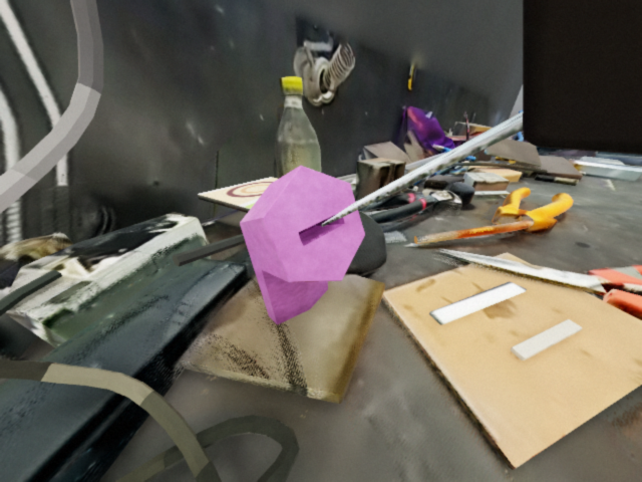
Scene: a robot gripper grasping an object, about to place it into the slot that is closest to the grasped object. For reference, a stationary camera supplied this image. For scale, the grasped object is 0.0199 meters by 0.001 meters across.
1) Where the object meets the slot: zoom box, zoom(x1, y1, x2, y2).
zoom(272, 50, 642, 420)
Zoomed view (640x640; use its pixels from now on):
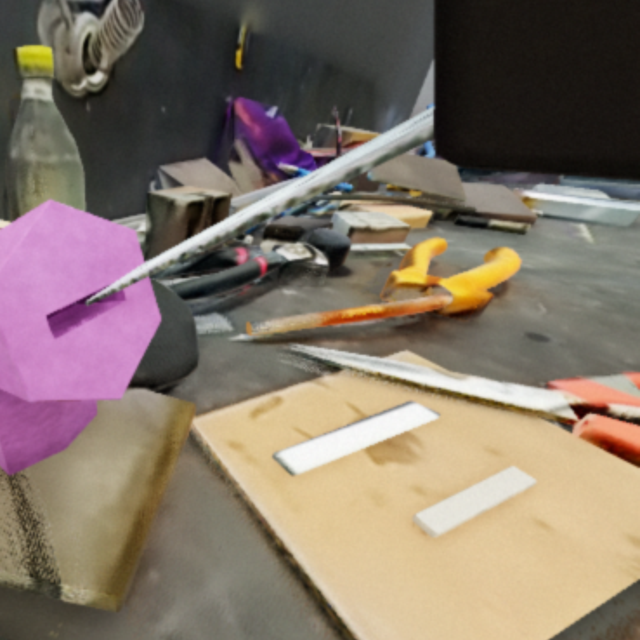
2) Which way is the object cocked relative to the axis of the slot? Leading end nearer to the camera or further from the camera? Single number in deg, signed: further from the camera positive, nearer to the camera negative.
3
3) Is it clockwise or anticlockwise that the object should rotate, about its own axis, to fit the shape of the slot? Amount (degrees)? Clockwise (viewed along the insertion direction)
clockwise, 6 deg
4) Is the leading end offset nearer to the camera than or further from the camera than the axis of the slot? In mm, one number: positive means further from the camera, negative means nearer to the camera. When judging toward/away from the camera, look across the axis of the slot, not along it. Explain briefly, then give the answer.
Leading end at [115, 284], slot at [89, 307]
Gap along the axis ≈ 10.9 mm
Pushed straight in, it lands at [87, 288]
Its miss has a component of 0.5 px nearer to the camera
Scale that way ≈ 3.24 px/mm
Offset = 0.5 / 3.24 = 0.2 mm
Answer: -0.2
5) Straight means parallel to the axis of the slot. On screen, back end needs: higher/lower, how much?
Lower, 12°
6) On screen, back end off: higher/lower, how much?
Higher, 12°
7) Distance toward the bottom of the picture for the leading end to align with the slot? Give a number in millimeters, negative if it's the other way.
4.8
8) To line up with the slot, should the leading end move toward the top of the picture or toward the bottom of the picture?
down
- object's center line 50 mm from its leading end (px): [416, 128]
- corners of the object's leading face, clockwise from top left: [84, 302], [140, 265], [142, 268], [86, 306]
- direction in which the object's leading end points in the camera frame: [-0.50, 0.18, 0.85]
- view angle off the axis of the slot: 36 deg
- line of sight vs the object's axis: 40 deg
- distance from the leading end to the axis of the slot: 4.8 mm
